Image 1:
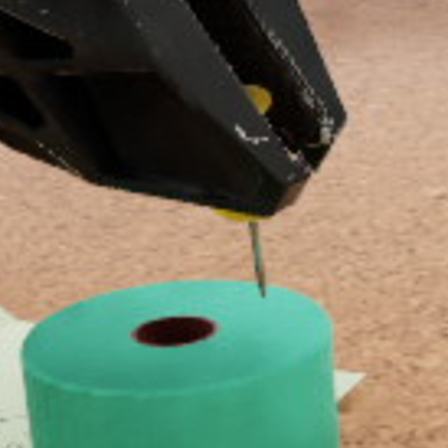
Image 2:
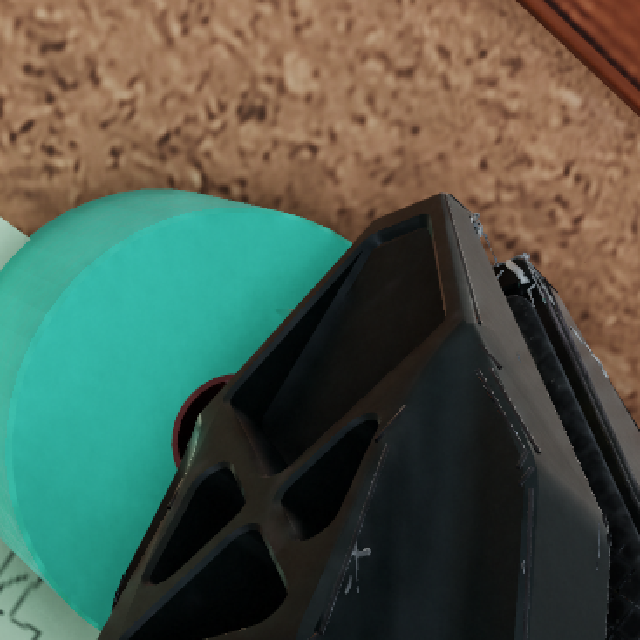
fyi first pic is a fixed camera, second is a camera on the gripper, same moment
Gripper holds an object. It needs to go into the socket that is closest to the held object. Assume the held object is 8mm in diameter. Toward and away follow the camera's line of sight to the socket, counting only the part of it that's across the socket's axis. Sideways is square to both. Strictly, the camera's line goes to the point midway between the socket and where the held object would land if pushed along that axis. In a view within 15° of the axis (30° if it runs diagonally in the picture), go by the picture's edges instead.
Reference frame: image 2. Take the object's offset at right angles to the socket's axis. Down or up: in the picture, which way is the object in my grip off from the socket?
up
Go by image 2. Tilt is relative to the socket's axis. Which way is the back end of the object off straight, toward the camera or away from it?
Away from the camera, by 10°.
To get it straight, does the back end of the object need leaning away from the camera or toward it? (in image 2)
Toward the camera
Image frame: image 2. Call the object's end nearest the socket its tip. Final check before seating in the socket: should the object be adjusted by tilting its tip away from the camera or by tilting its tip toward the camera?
It should be adjusted by tilting its tip 10° away from the camera.
